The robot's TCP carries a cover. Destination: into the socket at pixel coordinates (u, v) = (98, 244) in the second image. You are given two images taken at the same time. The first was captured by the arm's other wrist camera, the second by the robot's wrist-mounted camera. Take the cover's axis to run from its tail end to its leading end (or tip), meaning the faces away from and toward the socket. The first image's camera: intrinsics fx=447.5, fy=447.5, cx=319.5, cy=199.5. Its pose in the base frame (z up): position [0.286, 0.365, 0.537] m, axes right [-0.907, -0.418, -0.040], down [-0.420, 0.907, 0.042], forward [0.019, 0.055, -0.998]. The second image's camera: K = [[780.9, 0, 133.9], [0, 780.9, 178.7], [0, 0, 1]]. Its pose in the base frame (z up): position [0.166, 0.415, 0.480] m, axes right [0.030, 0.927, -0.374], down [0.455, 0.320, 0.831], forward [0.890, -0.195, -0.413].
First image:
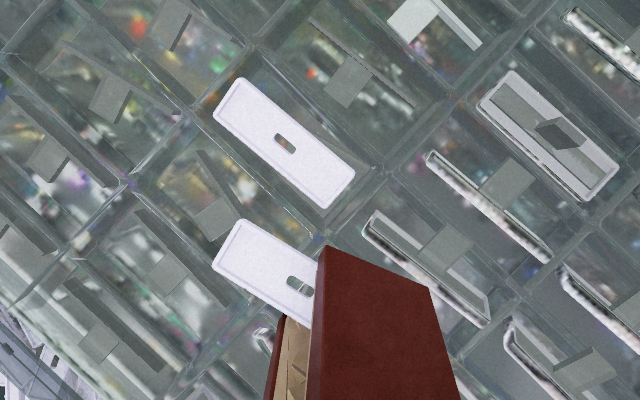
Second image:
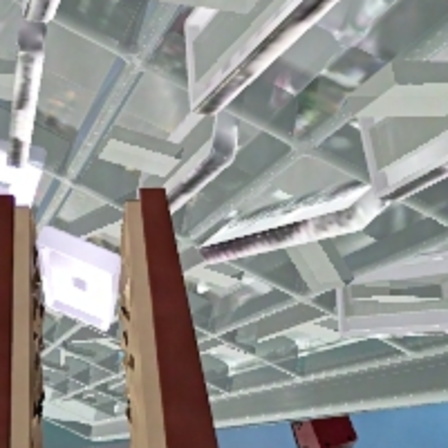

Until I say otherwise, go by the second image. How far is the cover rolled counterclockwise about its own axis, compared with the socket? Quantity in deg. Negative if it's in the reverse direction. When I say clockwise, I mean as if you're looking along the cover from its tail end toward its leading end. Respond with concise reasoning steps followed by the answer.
Across its leading end, its midline runs from [49, 260] to [118, 289]
Matched to the socket, that would run from [49, 258] to [117, 291]
So it's rolled about 12° counterclockwise
Answer: 12
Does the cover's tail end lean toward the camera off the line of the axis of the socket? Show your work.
Leading end at [83, 275]
10 mm back along its center line: [57, 332]
If it were straight, that would be at [57, 332]
The difference has a component of 0.4 px away from the camera
At about 1.38 px/mm, that's 0.4 / 1.38 = 0.3 mm
Its tail end leans asin(0.3 / 10) = 2° that way, so its leading end points toward the camera
Answer: no
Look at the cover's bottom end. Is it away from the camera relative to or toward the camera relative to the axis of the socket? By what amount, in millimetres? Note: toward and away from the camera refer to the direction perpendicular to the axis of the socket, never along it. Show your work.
The second image: leading end at [83, 275], socket at [98, 244]
The first image: leading end at [300, 285], socket at [224, 210]
Let g be the gap along the axis, d the offset away from the second image's camera, and s the offset to the right in the second image
s ≈ -0.2 mm
In the second image it looks 5.4 mm out along the axis: 0.95 g + 0.32 d = 5.4
In the first image it looks 19.2 mm across the axis (down is positive): -0.79 d + 0.61 s = 19.2
Solving: g = 13.9 mm, d = -24.5 mm
Answer: 24.5 mm toward
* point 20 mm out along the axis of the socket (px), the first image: [198, 216]
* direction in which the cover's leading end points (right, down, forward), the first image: [0.06, -0.02, 1.00]
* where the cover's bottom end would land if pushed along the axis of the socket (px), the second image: [117, 200]
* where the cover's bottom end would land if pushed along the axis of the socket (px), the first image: [305, 271]
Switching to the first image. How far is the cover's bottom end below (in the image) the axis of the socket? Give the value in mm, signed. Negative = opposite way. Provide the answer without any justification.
14.8
